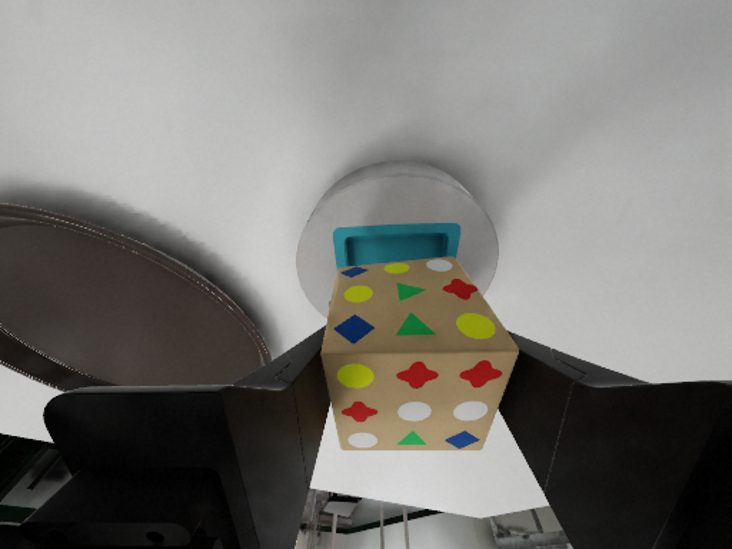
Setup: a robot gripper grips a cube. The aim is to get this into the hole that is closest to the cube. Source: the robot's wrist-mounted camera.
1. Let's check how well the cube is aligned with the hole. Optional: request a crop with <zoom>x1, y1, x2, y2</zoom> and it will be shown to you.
<zoom>250, 100, 590, 440</zoom>
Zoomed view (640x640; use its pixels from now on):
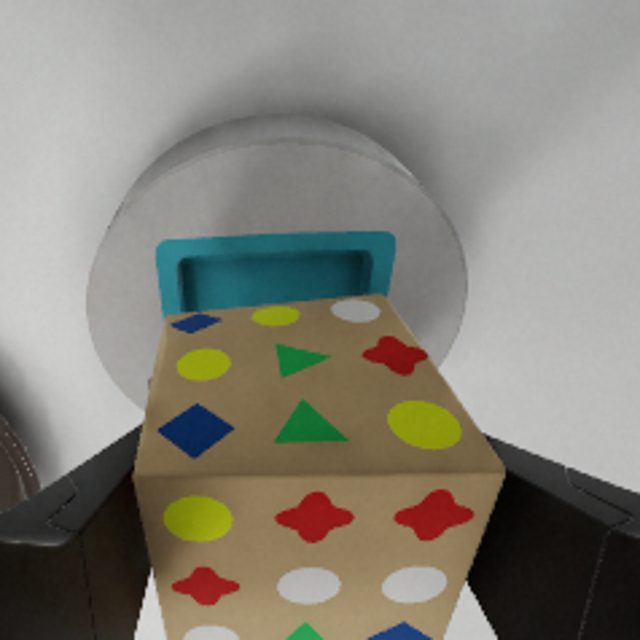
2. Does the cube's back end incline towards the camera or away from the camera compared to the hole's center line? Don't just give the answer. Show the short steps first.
Leading end at [278, 388]
50 mm back along its center line: [304, 551]
If it were straight, that would be at [300, 569]
The difference has a component of 15.2 px towards the camera
At about 2.55 px/mm, that's 15.2 / 2.55 = 6.0 mm
Its back end leans asin(6.0 / 50) = 7° that way, so its leading end points away from the camera
So: Towards
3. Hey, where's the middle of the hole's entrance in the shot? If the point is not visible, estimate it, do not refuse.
[272, 332]
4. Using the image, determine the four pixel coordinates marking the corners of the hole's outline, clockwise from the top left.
[171, 257], [375, 246], [353, 393], [192, 399]
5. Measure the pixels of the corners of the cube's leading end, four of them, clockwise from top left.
[164, 312], [383, 291], [372, 452], [195, 465]
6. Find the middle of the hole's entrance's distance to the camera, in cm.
14.9 cm
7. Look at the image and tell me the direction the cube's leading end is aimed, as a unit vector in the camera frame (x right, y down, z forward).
[0.02, -0.50, 0.87]
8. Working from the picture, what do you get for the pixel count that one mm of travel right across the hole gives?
3.1
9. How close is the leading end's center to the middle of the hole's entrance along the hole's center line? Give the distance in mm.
25.1 mm
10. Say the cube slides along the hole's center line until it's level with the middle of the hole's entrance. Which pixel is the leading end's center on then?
[271, 335]
